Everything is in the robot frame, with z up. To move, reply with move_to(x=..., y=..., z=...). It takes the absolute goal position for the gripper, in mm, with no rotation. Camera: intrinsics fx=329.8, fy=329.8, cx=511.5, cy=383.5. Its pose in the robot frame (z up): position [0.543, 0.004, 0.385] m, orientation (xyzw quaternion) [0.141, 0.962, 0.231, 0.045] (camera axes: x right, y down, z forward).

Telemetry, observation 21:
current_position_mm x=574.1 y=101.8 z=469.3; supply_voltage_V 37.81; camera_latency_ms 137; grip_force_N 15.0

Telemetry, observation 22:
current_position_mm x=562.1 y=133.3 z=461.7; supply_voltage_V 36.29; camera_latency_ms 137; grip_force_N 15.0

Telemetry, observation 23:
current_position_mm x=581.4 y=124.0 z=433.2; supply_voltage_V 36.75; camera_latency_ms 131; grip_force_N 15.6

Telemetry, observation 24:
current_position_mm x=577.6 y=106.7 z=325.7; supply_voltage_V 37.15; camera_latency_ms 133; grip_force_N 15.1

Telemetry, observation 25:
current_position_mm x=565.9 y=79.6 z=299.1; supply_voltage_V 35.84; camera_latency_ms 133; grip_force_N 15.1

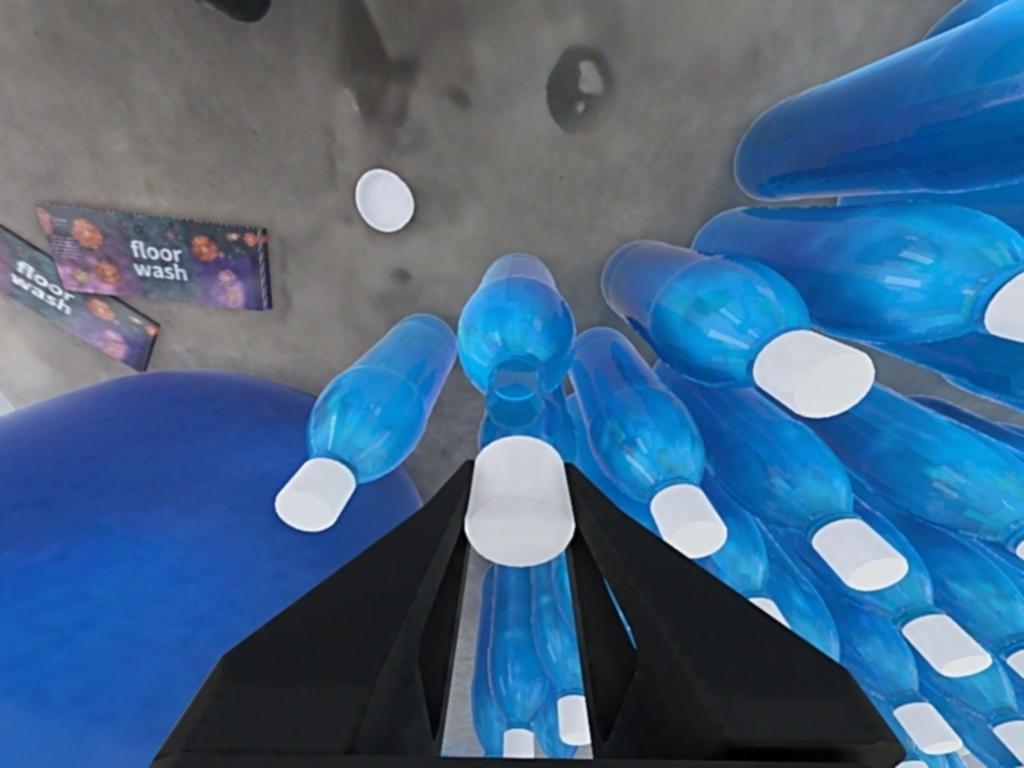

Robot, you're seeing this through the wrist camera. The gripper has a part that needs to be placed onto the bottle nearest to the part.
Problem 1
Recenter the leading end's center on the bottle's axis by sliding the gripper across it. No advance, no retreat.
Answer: move_to(x=566.1, y=73.6, z=299.1)

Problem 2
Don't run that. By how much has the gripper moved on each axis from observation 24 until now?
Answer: x=-11.7 y=-27.1 z=-26.6

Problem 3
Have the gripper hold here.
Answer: move_to(x=565.9, y=79.6, z=299.1)
